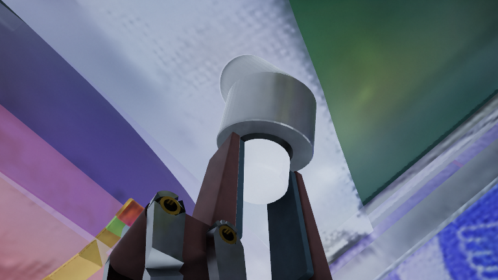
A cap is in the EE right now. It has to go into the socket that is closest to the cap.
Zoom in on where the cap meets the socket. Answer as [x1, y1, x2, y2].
[190, 90, 310, 210]
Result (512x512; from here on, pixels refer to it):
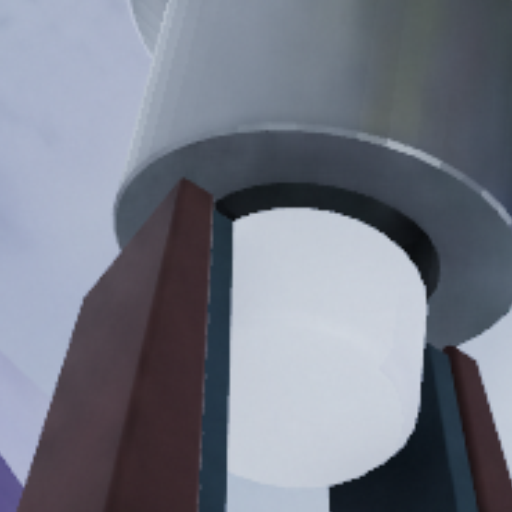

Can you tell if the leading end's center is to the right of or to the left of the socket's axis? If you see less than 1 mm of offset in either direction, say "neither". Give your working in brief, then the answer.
Leading end at (306, 299), socket at (315, 259)
Gap along the axis ≈ 7.7 mm
Pushed straight in, it lands at (314, 245)
Its miss has a component of 3.0 px to the left
Scale that way ≈ 8.32 px/mm
Offset = 3.0 / 8.32 = 0.4 mm
So: neither

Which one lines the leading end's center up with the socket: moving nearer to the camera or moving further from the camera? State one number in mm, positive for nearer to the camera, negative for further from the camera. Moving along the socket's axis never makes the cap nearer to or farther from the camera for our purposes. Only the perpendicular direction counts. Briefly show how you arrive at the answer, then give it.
Leading end at (306, 299), socket at (315, 259)
Gap along the axis ≈ 7.7 mm
Pushed straight in, it lands at (314, 245)
Its miss has a component of 13.5 px nearer to the camera
Scale that way ≈ 4.56 px/mm
Offset = 13.5 / 4.56 = 3.0 mm
So: -3.0

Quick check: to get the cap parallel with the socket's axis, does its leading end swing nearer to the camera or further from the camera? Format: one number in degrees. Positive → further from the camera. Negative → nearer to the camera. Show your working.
Leading end at (306, 299)
10 mm back along its center line: (296, 361)
If it were straight, that would be at (293, 374)
The difference has a component of 10.9 px nearer to the camera
At about 4.3 px/mm, that's 10.9 / 4.3 = 2.5 mm
Its rear end leans asin(2.5 / 10) = 14° that way, so its leading end points further from the camera
So: -14
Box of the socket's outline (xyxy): [193, 182, 440, 326]
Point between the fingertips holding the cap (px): (281, 343)
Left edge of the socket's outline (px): (189, 238)
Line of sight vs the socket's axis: 57°
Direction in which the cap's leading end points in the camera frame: [0.14, -0.64, 0.75]
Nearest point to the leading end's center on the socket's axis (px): (306, 313)
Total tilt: 15°
